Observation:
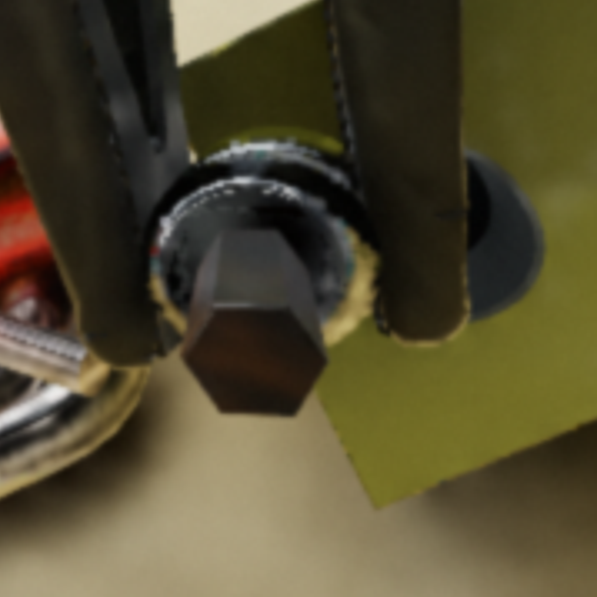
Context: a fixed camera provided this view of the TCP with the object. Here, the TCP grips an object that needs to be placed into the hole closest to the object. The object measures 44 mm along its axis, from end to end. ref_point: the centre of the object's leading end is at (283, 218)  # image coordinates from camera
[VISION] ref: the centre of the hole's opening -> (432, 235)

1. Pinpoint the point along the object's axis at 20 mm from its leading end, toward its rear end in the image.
(271, 265)
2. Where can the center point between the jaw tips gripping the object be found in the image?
(281, 338)
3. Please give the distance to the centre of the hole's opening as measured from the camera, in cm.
11.5 cm
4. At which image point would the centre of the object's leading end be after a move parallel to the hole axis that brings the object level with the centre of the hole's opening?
(287, 193)
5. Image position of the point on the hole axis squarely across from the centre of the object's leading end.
(455, 269)
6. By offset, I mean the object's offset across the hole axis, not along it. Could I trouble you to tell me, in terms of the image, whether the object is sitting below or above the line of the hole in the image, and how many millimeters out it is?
Above, 3.4 mm
